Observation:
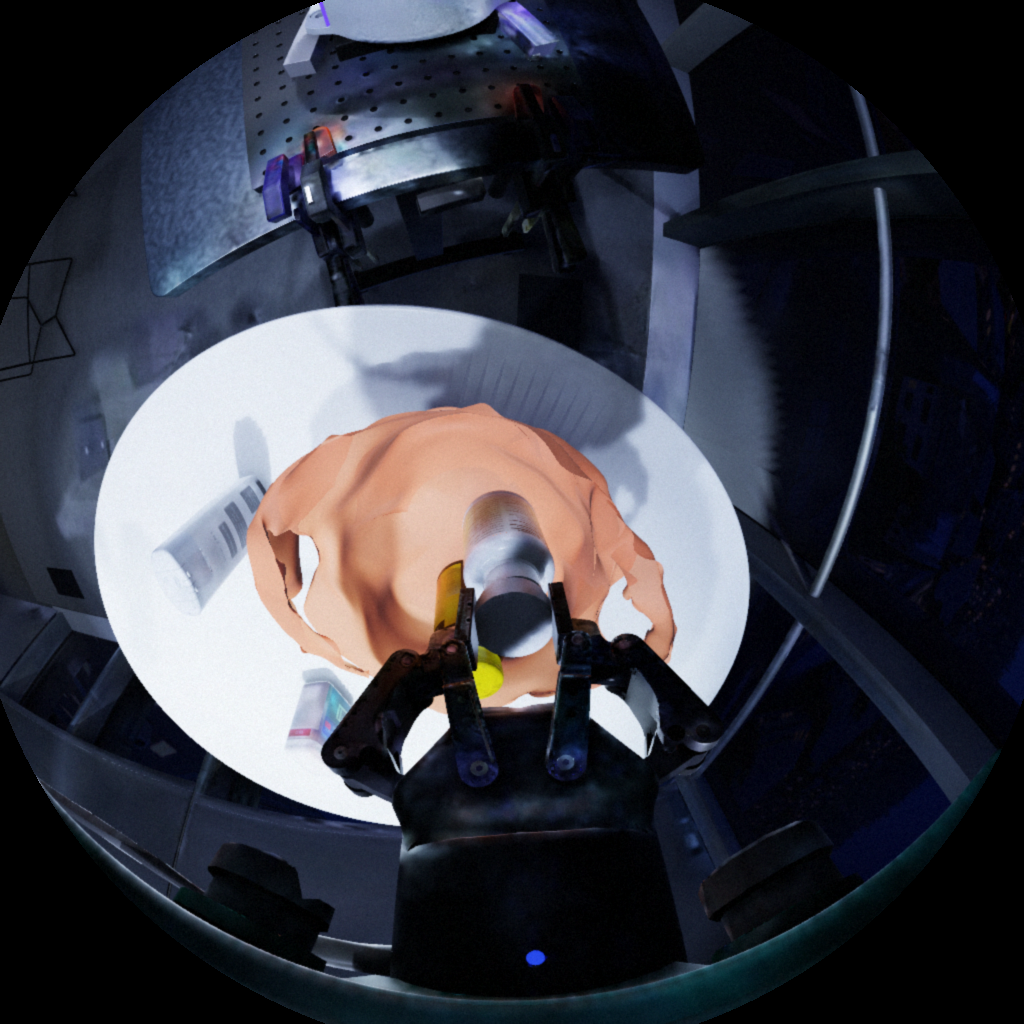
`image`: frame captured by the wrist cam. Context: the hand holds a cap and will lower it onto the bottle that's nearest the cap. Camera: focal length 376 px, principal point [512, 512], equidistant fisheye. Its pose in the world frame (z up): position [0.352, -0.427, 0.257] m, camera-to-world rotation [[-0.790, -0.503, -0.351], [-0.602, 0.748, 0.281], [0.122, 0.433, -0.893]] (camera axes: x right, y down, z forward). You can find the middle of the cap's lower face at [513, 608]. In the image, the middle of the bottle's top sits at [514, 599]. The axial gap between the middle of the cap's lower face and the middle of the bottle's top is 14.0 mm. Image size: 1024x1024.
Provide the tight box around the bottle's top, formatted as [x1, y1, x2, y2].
[485, 575, 543, 620]
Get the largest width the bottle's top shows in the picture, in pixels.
58 px
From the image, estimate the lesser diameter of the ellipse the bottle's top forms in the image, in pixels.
44 px
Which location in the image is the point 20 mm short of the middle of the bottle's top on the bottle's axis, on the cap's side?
[519, 623]
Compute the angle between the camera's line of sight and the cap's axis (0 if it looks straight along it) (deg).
34°
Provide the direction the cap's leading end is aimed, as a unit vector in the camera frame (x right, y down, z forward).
[-0.03, -0.33, 0.95]
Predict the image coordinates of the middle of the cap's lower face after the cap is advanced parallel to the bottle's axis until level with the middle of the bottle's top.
[509, 591]
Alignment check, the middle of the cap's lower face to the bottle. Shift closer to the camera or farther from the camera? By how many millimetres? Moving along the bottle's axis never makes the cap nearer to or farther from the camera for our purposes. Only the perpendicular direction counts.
Farther, 6 mm
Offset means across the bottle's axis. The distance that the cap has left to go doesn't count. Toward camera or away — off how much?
6 mm toward the camera.
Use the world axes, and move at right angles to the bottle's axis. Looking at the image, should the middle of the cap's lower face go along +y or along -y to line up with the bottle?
+y
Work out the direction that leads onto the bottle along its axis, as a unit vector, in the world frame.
[0.00, 0.00, -1.00]
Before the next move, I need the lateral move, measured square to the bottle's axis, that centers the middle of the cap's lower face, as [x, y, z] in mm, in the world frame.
[-5.7, 2.9, 0.0]
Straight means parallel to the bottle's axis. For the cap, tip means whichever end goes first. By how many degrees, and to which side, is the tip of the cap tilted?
4° to the right
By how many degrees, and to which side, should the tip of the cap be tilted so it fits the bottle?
4° to the left
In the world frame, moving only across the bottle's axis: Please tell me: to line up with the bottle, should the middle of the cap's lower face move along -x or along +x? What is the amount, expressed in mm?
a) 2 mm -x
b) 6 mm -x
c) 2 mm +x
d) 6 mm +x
b
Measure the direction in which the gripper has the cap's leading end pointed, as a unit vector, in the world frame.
[-0.15, 0.04, -0.99]
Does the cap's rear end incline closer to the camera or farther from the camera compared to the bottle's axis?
Closer
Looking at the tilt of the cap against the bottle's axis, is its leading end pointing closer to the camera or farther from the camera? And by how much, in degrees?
Farther, 8°
